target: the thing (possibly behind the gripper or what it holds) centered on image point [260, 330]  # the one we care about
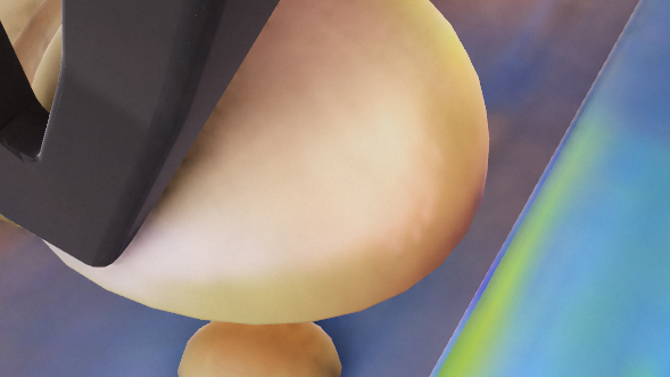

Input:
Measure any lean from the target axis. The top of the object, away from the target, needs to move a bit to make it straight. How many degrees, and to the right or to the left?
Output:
2° to the left

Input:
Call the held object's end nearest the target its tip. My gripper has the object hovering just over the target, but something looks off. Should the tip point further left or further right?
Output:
Further right.

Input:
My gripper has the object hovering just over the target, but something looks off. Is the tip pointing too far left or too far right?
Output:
Too far left.

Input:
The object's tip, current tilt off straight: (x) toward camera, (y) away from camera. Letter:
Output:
y
